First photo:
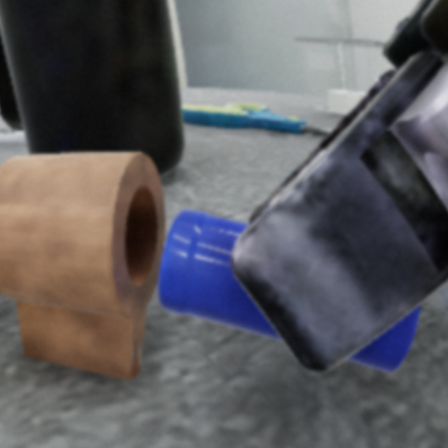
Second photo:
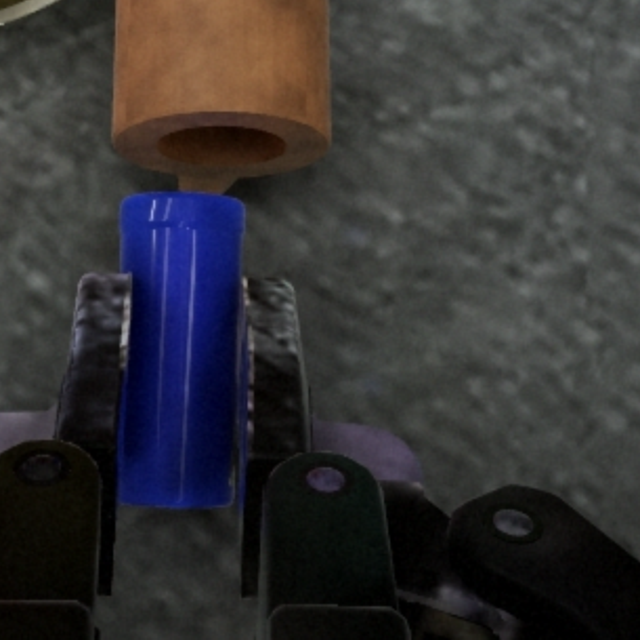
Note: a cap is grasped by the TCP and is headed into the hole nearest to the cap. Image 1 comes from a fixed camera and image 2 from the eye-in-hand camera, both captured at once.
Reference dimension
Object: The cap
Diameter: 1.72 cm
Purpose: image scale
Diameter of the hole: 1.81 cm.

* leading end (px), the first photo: (172, 258)
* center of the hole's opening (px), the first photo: (143, 235)
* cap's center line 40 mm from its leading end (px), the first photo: (401, 322)
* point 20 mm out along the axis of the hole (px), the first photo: (252, 246)
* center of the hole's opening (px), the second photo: (221, 147)
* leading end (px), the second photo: (182, 200)
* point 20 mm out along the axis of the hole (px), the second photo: (220, 290)
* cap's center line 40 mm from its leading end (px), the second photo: (174, 501)
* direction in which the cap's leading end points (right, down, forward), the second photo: [0.02, -0.98, 0.20]
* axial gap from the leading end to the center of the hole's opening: 7.1 mm
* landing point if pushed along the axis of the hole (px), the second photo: (183, 151)
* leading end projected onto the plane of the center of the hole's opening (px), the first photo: (133, 254)
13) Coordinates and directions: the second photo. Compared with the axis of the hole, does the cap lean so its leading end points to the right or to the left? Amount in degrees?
right, 0.8°
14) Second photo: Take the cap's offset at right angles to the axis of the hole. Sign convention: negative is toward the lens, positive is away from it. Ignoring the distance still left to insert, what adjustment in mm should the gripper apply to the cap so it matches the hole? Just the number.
-2.0
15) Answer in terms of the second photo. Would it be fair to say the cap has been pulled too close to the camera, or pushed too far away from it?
pushed
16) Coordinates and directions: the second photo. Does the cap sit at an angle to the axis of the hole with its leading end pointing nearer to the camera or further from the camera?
nearer
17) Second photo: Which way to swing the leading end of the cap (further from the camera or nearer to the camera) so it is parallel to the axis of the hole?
further
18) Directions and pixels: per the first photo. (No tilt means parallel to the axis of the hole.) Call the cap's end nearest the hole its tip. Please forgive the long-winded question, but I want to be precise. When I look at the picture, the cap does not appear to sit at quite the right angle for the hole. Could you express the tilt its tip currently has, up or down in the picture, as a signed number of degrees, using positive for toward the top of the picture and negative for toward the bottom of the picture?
+6.7°
